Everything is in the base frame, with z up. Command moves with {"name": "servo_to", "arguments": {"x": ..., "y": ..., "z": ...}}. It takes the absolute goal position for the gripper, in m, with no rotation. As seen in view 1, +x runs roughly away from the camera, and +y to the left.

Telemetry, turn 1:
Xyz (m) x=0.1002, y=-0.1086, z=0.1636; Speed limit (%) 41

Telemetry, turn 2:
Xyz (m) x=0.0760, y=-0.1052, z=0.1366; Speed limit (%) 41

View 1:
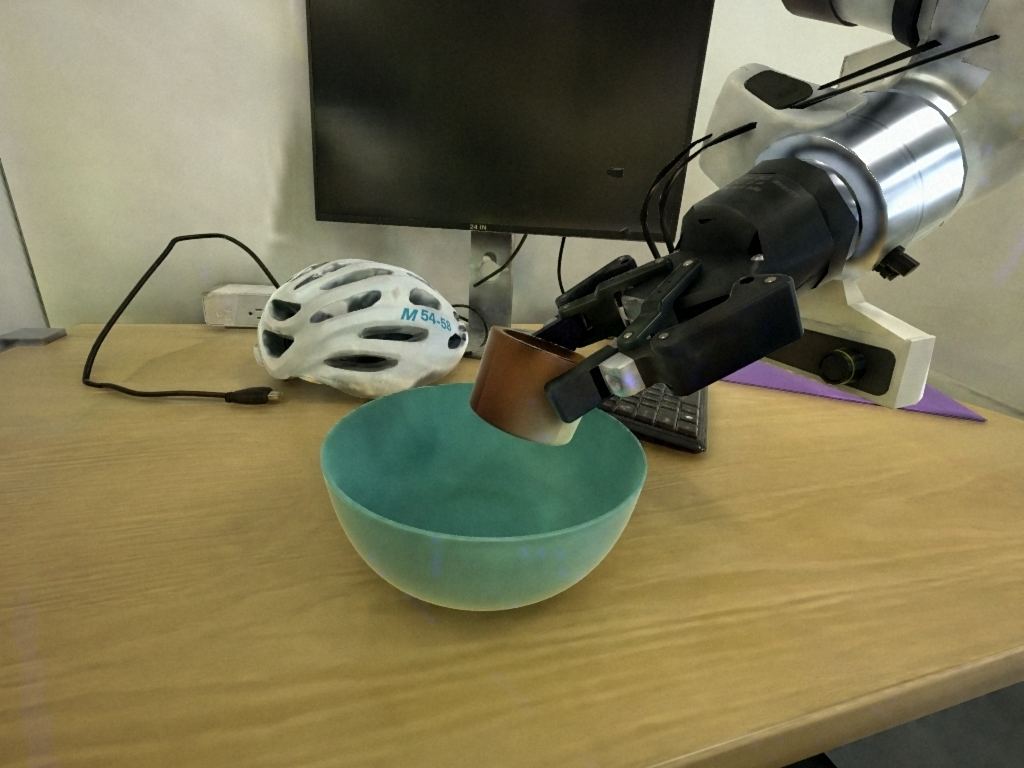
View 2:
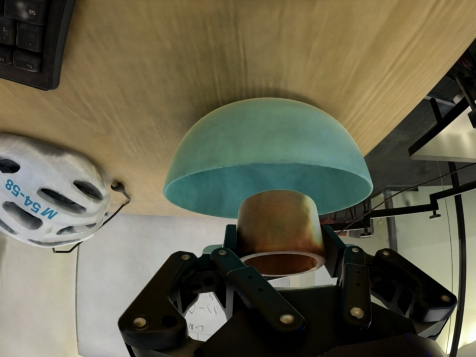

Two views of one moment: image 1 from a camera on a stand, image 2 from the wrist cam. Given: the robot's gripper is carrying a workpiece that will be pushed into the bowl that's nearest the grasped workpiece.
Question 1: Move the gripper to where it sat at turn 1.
{"name": "servo_to", "arguments": {"x": 0.1002, "y": -0.1086, "z": 0.1636}}

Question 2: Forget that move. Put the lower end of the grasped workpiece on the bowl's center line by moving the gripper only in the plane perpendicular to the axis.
{"name": "servo_to", "arguments": {"x": 0.0758, "y": -0.0886, "z": 0.1366}}

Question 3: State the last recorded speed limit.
41%
